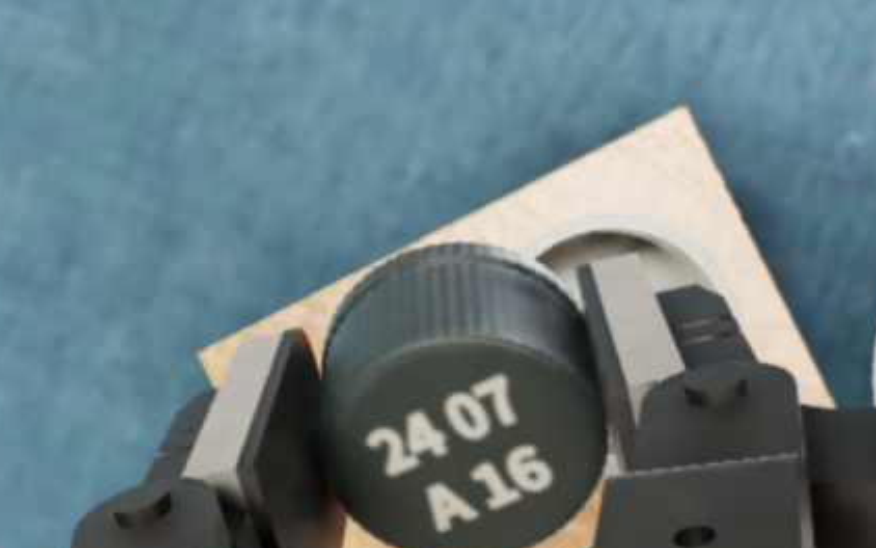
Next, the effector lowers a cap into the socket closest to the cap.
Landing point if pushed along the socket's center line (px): (457, 347)

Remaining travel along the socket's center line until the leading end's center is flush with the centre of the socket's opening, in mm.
Unclear when looking along the axis: about 31 to 52 mm. A side view would settle it.
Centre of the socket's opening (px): (612, 346)
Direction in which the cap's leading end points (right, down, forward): [0.00, -0.53, 0.85]

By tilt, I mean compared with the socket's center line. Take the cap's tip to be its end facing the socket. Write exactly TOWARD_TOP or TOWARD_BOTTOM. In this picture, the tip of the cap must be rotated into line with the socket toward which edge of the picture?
TOWARD_BOTTOM
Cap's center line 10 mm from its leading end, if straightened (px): (458, 366)
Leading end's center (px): (458, 361)
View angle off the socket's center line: 7°
